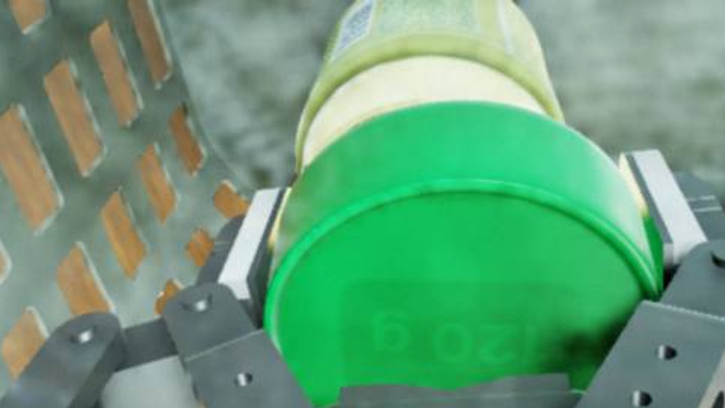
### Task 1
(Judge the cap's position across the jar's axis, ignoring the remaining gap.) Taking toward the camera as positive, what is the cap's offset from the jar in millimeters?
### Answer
10 mm
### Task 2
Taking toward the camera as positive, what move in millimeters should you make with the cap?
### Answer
-10 mm
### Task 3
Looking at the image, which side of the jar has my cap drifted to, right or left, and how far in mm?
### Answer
Right, 6 mm
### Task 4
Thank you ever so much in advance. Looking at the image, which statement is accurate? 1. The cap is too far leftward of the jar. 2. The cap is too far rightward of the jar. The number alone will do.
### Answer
2
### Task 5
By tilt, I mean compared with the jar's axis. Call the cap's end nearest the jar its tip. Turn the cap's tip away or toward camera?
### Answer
away
